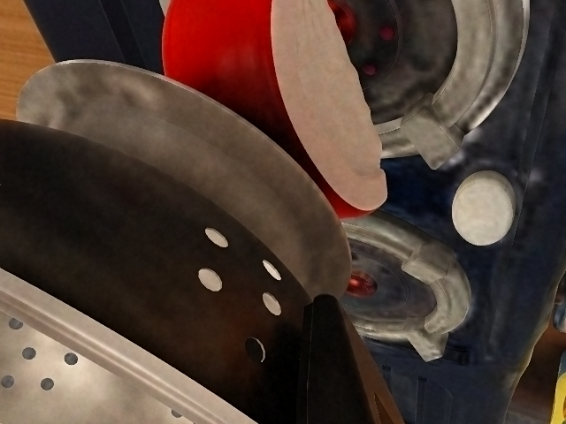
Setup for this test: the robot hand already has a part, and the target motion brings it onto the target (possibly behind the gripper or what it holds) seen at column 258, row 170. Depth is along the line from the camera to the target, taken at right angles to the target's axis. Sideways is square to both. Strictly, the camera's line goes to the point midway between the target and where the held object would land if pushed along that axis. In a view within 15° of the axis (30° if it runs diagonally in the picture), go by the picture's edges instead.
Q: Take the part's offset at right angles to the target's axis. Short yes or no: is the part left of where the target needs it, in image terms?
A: Yes
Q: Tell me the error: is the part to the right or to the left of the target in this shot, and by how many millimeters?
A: To the left, 8.3 millimeters
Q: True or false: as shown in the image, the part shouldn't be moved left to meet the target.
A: True
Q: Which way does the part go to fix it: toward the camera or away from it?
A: Away from the camera, 2.9 mm.
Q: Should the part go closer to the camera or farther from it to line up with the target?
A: Farther
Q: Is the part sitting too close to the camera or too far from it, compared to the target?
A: Too close
